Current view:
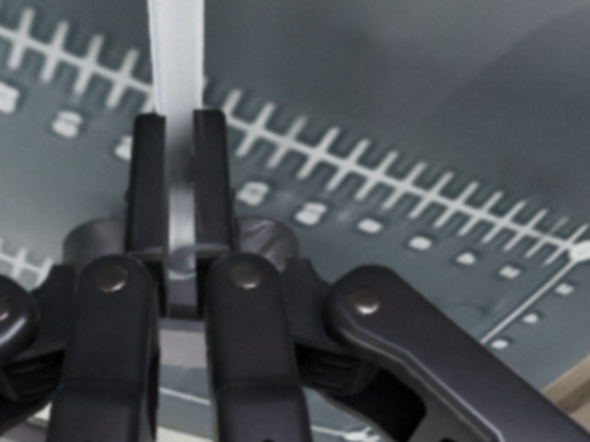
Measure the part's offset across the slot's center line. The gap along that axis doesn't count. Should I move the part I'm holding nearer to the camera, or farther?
I should move it farther.

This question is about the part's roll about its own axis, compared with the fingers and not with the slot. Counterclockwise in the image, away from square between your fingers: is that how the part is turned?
Yes

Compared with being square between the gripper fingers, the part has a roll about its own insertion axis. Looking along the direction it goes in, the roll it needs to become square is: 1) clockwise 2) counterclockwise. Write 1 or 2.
1

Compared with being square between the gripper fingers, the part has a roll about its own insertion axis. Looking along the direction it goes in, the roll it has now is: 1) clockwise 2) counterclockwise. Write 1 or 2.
2

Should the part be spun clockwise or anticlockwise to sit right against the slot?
clockwise

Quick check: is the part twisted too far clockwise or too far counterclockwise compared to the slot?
counterclockwise

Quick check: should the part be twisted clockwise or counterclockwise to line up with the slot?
clockwise

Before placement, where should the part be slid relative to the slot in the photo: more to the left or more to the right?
It should be slid more to the right.

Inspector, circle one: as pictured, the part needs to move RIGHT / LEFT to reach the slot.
Right

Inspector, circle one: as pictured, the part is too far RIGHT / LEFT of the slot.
Left
